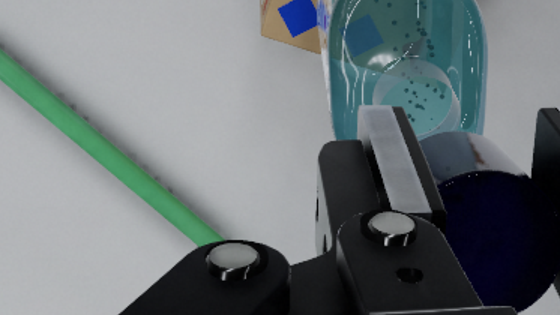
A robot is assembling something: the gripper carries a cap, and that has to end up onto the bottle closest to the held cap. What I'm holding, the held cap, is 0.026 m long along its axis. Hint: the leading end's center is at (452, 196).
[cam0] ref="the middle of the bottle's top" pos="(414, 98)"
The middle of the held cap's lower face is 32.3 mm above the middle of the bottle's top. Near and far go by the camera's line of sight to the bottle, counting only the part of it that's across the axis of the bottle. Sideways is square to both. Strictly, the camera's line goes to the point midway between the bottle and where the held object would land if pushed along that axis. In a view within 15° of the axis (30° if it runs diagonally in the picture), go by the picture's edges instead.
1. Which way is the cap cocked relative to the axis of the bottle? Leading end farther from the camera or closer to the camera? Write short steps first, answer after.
If it were straight, the cap would be seen about 26° from end-on
It's seen about 19° from end-on
Its back end leans 26 - 19 = 7° closer to the camera, so its leading end points farther from the camera
Final answer: farther
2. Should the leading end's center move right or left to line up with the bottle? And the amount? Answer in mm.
left, 0.3 mm
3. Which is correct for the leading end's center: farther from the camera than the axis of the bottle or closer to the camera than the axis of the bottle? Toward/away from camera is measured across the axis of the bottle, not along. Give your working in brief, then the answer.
Leading end at (452, 196), bottle at (414, 98)
Gap along the axis ≈ 32.3 mm
Pushed straight on, it lands at (427, 128)
Its miss has a component of 32.2 px farther from the camera
Scale that way ≈ 4.86 px/mm
Offset = 32.2 / 4.86 = 6.6 mm
Final answer: farther
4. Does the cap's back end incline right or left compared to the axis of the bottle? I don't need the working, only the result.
right
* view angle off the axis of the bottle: 20 degrees
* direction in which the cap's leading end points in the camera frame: [0.03, -0.26, 0.96]
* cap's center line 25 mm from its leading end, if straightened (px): (478, 267)
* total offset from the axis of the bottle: 6.6 mm
